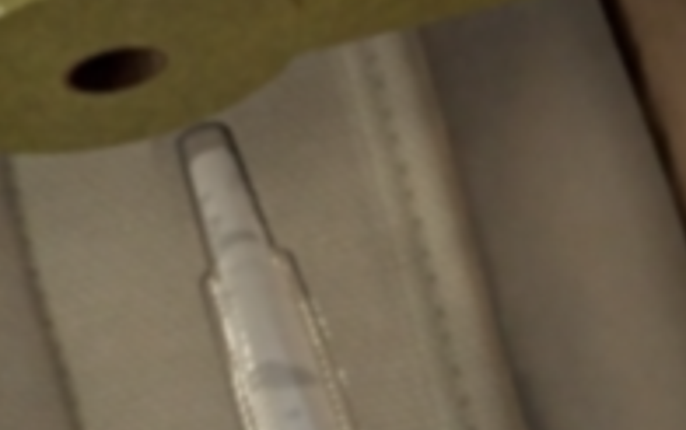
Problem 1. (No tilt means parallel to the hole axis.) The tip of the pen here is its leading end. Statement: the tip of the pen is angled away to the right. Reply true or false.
false
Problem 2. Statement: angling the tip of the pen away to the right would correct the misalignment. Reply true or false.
true
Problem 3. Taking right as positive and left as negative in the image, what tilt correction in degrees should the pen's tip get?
3.0°
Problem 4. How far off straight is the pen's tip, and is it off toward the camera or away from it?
11.6°, away from the camera
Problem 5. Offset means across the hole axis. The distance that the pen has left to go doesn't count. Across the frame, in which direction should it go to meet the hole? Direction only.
left
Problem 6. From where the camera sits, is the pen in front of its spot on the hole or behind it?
behind
